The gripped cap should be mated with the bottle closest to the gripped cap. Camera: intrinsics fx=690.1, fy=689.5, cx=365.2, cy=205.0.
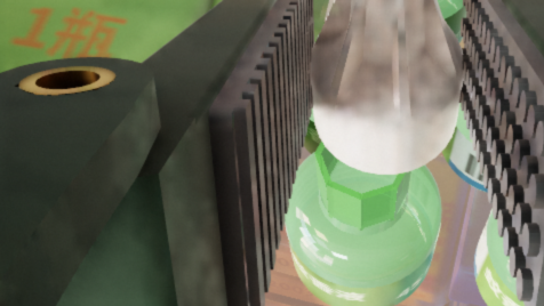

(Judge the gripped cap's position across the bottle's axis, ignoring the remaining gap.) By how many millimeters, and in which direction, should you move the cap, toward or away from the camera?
3 mm away from the camera
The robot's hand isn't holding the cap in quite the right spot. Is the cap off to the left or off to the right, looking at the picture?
It's off to the right.
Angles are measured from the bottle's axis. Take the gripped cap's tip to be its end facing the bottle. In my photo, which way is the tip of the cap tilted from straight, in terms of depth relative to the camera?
Away from the camera
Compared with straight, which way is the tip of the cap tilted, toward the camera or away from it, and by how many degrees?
Away from the camera, 2°
